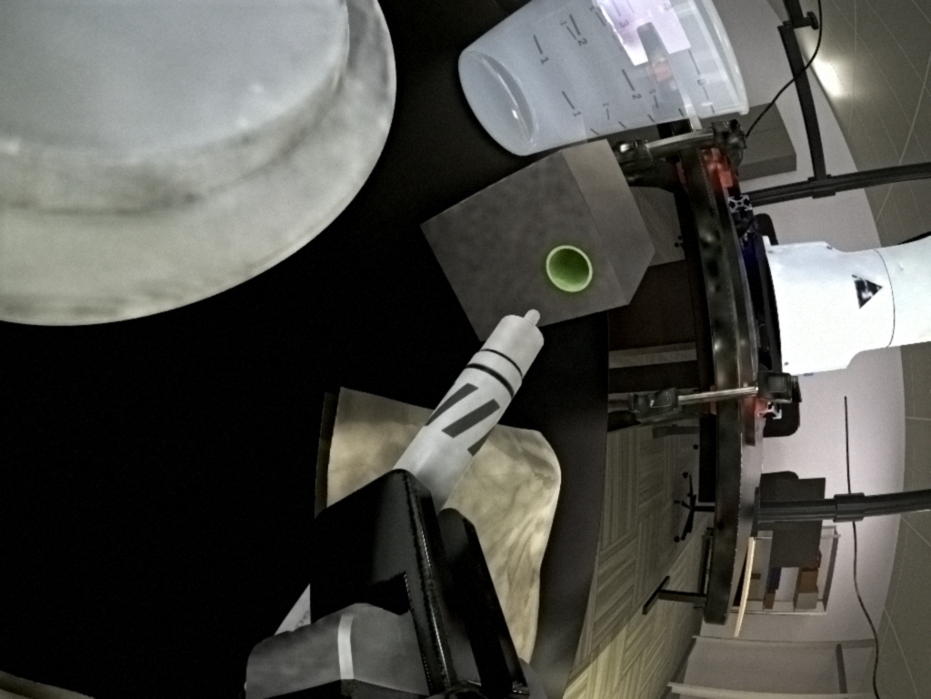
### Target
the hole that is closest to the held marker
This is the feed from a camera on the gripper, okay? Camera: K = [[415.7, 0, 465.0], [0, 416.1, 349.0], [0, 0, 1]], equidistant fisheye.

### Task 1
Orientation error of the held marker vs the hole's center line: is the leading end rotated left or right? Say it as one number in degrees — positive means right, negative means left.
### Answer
1
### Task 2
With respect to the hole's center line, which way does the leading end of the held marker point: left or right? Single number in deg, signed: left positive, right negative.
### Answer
-1
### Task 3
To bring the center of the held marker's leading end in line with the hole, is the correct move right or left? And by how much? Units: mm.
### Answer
1.7 mm left
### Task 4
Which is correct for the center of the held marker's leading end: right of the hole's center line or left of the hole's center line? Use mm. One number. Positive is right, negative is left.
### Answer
1.7
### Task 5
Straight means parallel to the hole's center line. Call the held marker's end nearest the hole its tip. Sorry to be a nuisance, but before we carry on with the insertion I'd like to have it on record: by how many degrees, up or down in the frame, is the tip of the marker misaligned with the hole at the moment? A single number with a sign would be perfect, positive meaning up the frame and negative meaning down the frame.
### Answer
+18°
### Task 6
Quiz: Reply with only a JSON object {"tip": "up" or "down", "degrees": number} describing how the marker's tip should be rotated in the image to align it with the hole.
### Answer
{"tip": "down", "degrees": 18}
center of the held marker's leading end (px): (536,311)
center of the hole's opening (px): (568,269)
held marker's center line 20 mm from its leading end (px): (494,374)
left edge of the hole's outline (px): (549,263)
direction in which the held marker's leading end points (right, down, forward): [0.53, -0.71, 0.46]
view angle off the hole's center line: 29°
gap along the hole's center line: 27.6 mm
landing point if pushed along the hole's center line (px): (574,271)
